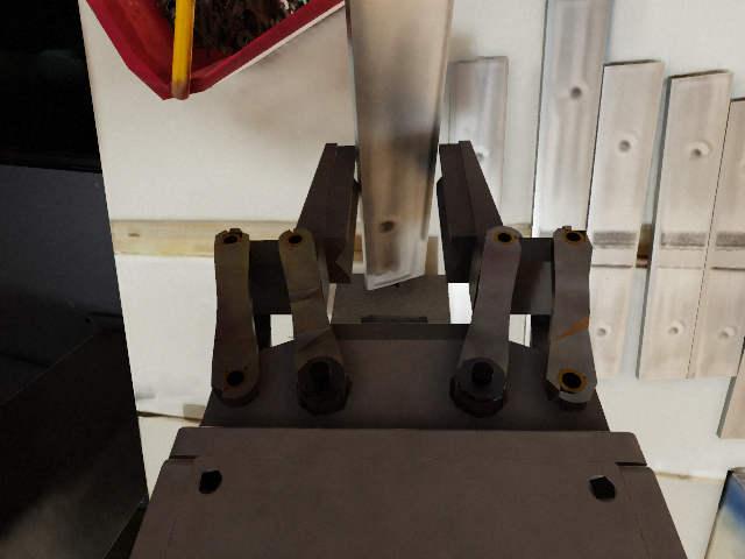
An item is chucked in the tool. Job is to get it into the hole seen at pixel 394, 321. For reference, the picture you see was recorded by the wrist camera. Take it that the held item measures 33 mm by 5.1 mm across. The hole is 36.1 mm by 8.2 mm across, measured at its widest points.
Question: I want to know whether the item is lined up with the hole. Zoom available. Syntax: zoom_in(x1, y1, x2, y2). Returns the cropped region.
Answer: zoom_in(210, 50, 590, 430)
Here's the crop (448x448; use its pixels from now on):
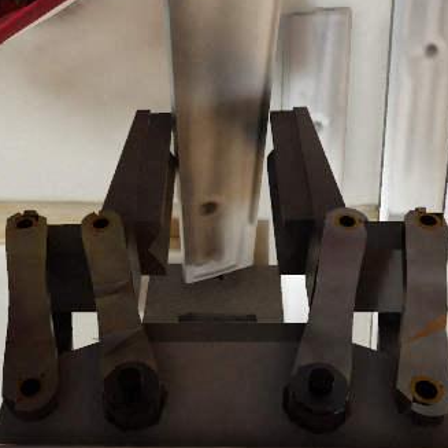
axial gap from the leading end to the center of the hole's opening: 13 mm
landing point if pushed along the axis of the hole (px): (218, 289)
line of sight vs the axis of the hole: 39°
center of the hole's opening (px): (217, 320)
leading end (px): (218, 270)

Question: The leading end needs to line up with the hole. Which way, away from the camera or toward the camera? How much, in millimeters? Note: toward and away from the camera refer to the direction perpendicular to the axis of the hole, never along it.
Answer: toward, 19 mm

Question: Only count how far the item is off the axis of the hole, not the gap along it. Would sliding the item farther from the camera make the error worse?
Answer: Yes
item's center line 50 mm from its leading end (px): (219, 196)

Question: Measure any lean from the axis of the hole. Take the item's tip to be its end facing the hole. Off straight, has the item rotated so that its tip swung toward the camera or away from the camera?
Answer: Away from the camera

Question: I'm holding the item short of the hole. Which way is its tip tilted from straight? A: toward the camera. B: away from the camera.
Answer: B
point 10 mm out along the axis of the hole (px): (217, 306)

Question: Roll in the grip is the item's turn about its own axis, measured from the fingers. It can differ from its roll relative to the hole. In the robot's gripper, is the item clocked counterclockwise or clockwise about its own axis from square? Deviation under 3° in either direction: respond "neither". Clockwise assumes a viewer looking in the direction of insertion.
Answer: counterclockwise
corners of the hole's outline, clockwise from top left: (179, 312), (256, 314), (257, 328), (177, 326)
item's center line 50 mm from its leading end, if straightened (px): (218, 183)

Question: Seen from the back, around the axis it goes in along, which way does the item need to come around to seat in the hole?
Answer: Clockwise

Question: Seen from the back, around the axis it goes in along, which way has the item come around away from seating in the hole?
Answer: Counterclockwise
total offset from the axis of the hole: 19 mm
